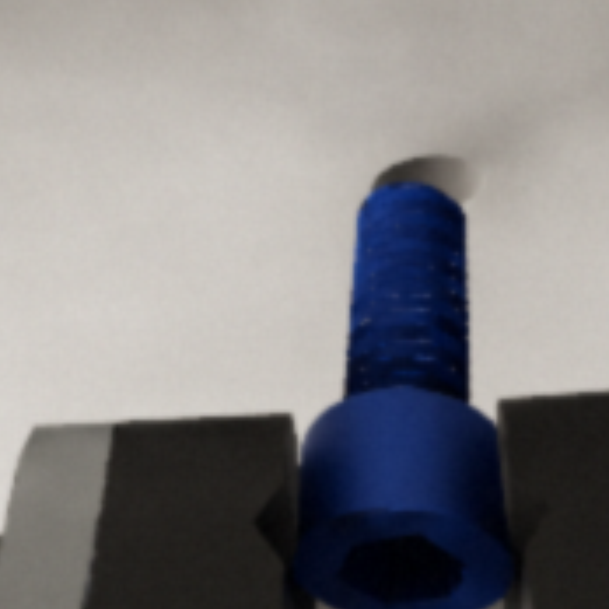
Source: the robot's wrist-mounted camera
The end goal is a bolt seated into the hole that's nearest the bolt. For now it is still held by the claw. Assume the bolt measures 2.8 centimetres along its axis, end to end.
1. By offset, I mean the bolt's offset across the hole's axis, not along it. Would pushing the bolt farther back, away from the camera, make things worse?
No
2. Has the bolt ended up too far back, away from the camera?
No
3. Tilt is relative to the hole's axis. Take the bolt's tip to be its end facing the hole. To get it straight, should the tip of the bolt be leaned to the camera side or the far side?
Lean it 17° to the camera side.
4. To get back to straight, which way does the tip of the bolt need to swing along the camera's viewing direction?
Toward the camera
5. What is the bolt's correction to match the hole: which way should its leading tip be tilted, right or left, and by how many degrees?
Left, 6 degrees
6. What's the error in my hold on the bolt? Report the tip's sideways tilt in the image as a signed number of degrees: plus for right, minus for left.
6°
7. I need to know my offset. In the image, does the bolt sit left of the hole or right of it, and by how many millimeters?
Left of it, 1.6 mm
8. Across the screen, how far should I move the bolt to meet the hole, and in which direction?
1.6 mm to the right
